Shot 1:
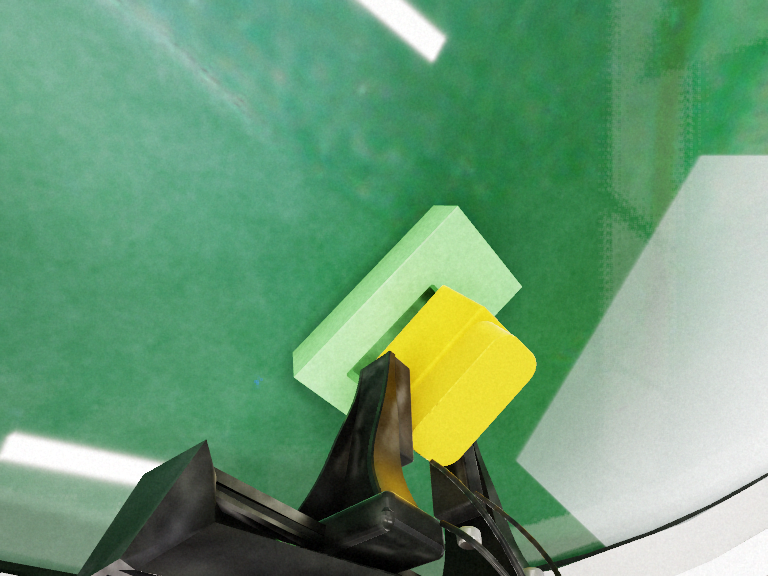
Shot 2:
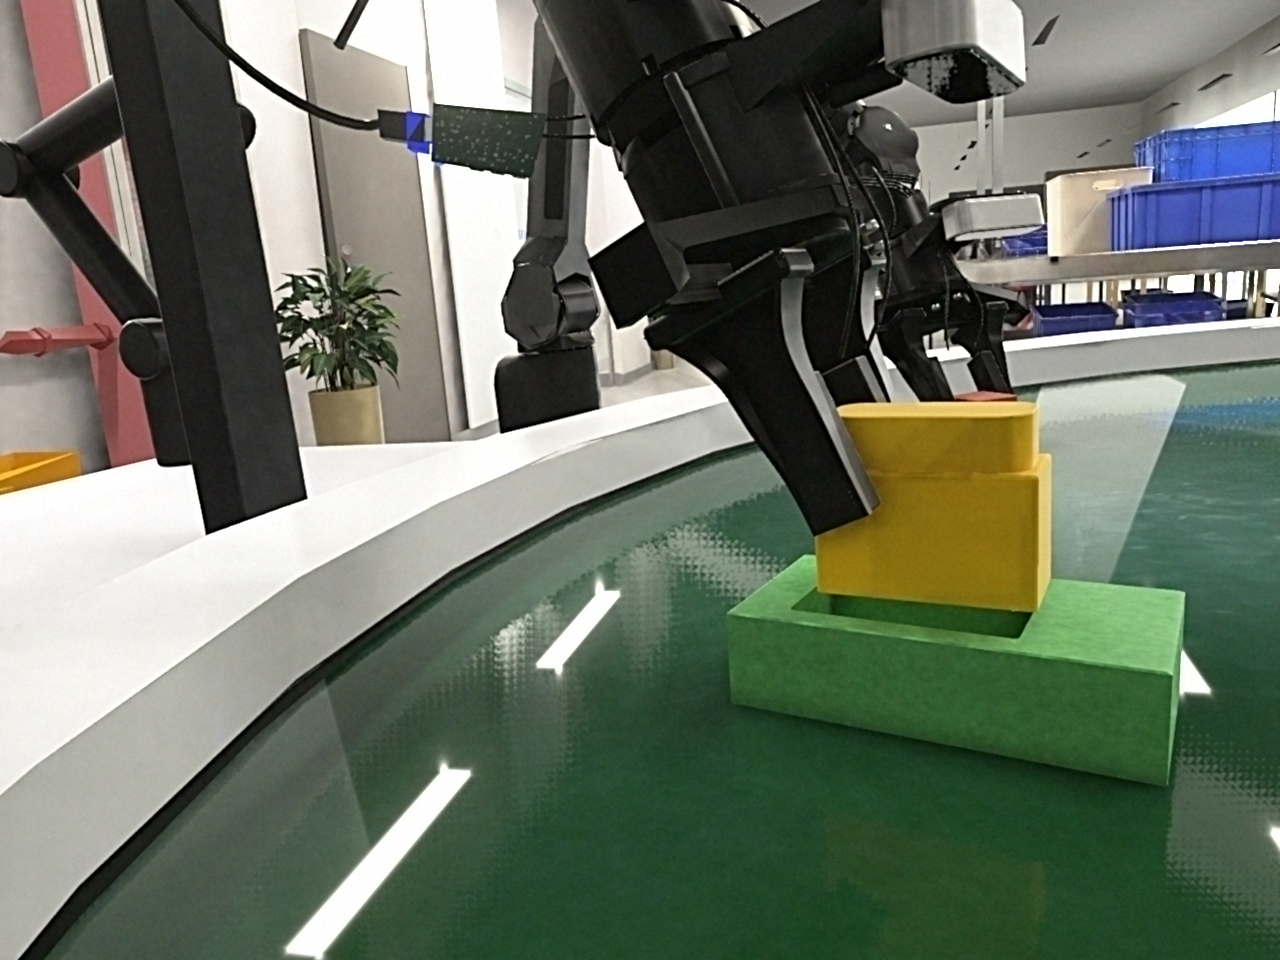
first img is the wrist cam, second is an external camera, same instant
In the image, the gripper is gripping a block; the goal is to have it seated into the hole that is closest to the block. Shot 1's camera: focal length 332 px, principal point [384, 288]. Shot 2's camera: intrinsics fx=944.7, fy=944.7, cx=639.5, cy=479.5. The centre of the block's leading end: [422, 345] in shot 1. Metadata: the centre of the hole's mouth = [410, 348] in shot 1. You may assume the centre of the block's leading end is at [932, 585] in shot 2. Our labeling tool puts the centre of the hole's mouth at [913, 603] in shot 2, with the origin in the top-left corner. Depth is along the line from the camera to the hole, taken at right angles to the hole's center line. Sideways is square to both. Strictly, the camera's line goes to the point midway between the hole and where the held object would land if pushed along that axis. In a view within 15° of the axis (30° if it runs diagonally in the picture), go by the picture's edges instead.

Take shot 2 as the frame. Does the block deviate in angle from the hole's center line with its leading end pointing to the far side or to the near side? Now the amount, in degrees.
0 degrees

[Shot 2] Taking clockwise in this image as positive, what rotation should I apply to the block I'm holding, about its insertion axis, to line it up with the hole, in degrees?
+2°

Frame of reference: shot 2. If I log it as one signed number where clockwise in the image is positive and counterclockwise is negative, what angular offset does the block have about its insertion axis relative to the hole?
-2°

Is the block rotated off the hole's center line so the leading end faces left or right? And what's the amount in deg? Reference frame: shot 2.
1 degree right

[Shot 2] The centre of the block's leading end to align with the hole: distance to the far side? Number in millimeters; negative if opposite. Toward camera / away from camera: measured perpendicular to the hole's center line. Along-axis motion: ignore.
+1.7

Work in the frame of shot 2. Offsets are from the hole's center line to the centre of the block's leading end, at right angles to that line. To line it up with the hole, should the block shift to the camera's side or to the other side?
the other side
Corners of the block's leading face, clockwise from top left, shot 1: [443, 283], [478, 318], [403, 403], [362, 374]
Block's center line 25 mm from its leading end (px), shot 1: [442, 367]
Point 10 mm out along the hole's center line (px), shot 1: [417, 356]
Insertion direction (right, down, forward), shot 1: [-0.28, -0.24, 0.93]
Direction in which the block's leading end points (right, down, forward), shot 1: [-0.27, -0.25, 0.93]
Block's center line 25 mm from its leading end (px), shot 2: [931, 506]
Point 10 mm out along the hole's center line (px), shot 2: [913, 572]
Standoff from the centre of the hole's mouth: 6.7 mm
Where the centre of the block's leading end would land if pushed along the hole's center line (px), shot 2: [932, 606]
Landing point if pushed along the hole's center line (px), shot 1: [417, 340]

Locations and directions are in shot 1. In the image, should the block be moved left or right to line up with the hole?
Left

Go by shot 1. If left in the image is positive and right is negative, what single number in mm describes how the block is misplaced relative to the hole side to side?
-5.9 mm
